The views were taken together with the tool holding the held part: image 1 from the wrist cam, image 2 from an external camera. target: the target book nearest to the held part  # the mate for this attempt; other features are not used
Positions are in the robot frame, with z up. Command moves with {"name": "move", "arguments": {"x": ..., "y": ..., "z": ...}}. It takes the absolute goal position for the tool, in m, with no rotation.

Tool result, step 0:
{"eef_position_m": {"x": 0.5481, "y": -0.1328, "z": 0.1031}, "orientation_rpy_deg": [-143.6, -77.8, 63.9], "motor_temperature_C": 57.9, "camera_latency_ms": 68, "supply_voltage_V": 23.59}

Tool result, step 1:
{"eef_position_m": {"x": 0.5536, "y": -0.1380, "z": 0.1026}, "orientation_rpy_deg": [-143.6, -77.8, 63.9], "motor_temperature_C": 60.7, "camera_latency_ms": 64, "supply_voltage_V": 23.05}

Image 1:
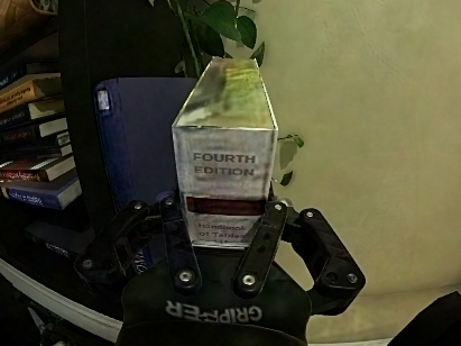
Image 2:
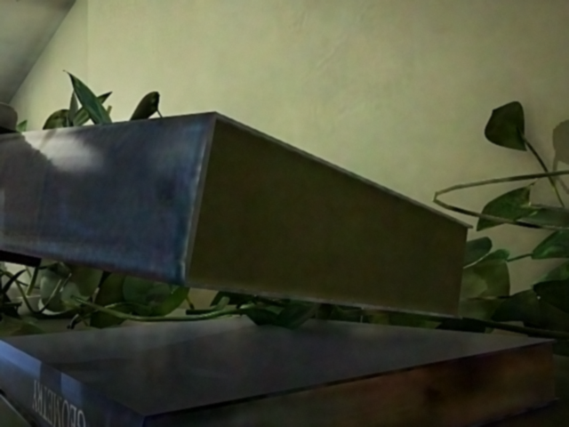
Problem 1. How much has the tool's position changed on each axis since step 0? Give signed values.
{"x": 0.0055, "y": -0.0052, "z": -0.0005}
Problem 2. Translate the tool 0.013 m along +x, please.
{"name": "move", "arguments": {"x": 0.5666, "y": -0.1380, "z": 0.1026}}
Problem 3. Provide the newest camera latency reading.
64 ms
